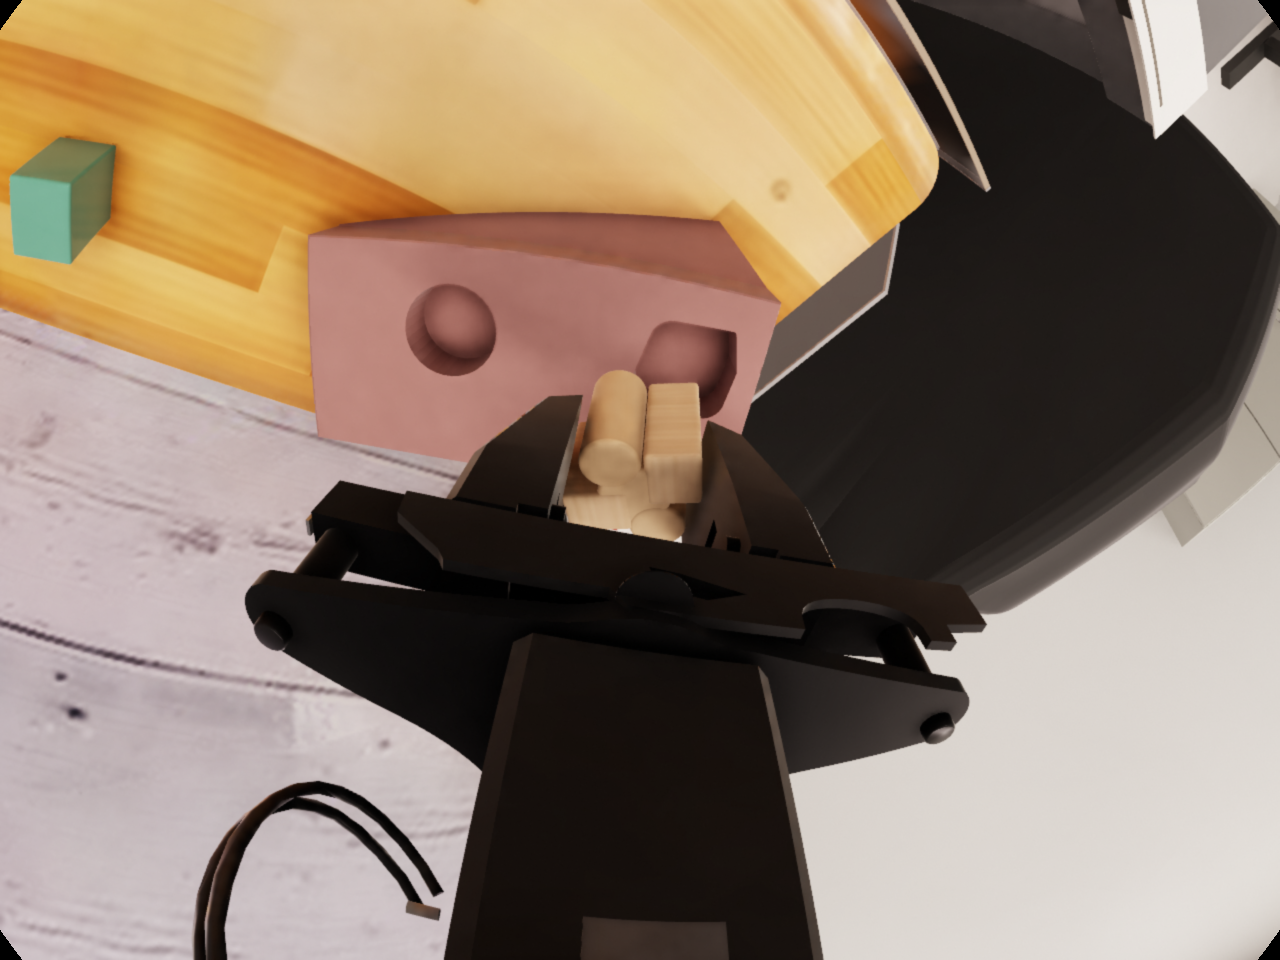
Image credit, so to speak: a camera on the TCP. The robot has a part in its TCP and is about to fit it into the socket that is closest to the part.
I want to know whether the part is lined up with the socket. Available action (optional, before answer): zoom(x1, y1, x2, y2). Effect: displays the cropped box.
zoom(430, 310, 750, 630)
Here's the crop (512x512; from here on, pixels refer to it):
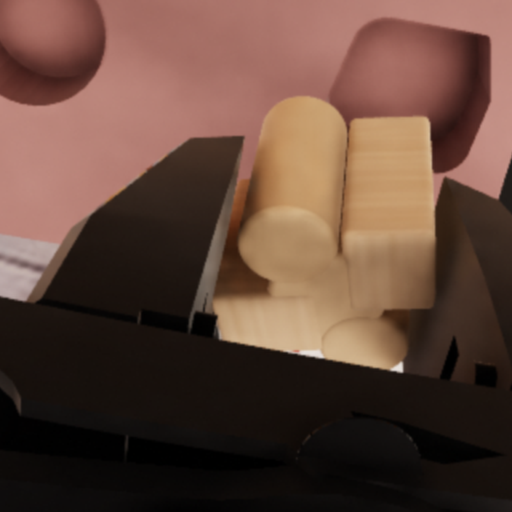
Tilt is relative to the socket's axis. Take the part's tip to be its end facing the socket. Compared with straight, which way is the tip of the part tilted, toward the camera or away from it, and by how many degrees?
Toward the camera, 10°
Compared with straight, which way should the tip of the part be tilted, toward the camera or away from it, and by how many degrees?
Away from the camera, 10°
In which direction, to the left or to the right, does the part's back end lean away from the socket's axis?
Left
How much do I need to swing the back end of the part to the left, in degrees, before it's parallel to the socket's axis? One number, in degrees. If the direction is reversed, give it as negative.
-4
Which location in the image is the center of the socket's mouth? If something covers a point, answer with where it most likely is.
[409, 96]
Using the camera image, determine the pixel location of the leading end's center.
[334, 176]
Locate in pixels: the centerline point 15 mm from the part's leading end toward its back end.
[328, 241]
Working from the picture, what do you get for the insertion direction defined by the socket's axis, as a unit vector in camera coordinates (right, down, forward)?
[0.01, -0.54, 0.84]
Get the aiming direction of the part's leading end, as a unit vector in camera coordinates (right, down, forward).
[0.06, -0.67, 0.74]
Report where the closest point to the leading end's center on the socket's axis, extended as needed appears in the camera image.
[424, 171]
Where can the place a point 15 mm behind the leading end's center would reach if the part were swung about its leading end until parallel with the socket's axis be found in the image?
[334, 225]
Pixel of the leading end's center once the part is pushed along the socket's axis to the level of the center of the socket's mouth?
[335, 100]
